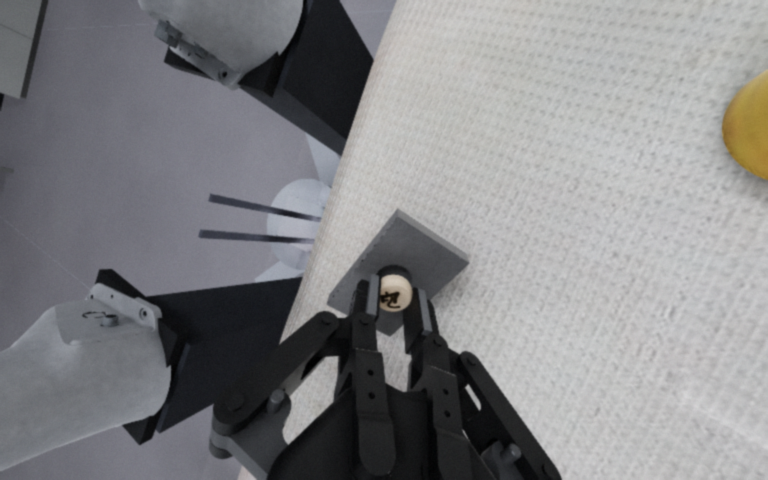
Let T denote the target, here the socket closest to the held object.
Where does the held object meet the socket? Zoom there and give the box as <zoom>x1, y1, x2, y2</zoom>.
<zoom>340, 230, 440, 330</zoom>
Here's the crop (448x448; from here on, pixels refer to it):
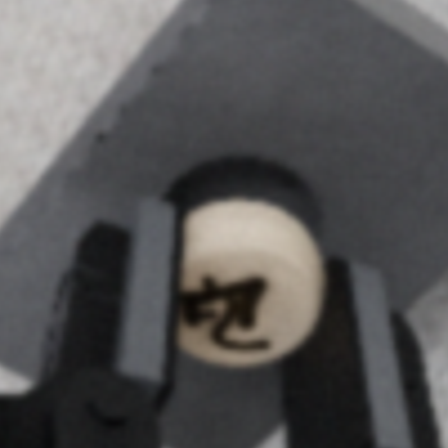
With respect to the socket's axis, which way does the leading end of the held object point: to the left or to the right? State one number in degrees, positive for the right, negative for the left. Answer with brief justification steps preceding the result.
Leading end at [237, 258]
10 mm back along its center line: [238, 304]
If it were straight, that would be at [236, 305]
The difference has a component of 1.9 px to the right
At about 6.98 px/mm, that's 1.9 / 6.98 = 0.3 mm
Its back end leans asin(0.3 / 10) = 2° that way, so its leading end points to the left
So: -2
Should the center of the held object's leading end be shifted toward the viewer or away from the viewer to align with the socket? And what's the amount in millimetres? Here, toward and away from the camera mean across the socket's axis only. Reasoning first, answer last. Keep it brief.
Leading end at [237, 258], socket at [240, 223]
Gap along the axis ≈ 11.5 mm
Pushed straight in, it lands at [238, 210]
Its miss has a component of 13.0 px toward the viewer
Scale that way ≈ 4.94 px/mm
Offset = 13.0 / 4.94 = 2.6 mm
So: 2.6 mm away
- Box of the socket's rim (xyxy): [159, 157, 323, 285]
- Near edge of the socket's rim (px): [242, 156]
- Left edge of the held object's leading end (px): [158, 257]
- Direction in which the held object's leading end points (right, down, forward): [0.02, -0.50, 0.86]
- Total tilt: 2°
